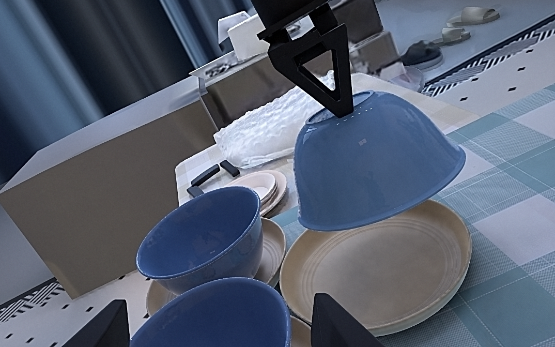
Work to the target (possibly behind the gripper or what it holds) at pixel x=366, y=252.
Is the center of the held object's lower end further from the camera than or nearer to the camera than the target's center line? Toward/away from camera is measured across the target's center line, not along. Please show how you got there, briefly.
Leading end at (376, 184), target at (366, 252)
Gap along the axis ≈ 67.0 mm
Pushed straight in, it lands at (398, 236)
Its miss has a component of 4.5 px further from the camera
Scale that way ≈ 0.62 px/mm
Offset = 4.5 / 0.62 = 7.3 mm
Final answer: Further
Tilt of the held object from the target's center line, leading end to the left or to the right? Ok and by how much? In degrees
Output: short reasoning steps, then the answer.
Leading end at (376, 184)
50 mm back along its center line: (354, 140)
If it were straight, that would be at (358, 142)
The difference has a component of 2.2 px to the left
At about 1.06 px/mm, that's 2.2 / 1.06 = 2.1 mm
Its back end leans asin(2.1 / 50) = 2° that way, so its leading end points to the right
Final answer: 2 degrees right
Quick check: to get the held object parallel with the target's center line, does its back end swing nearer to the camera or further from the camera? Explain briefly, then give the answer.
If it were straight, the held object would be seen about 59° from end-on
It's seen about 70° from end-on
Its back end leans 70 - 59 = 11° further from the camera, so its leading end points nearer to the camera
Final answer: Nearer
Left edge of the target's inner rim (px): (280, 282)
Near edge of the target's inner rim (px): (392, 321)
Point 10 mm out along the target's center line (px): (363, 245)
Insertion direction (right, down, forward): [0.44, 0.84, 0.32]
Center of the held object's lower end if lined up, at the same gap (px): (343, 201)
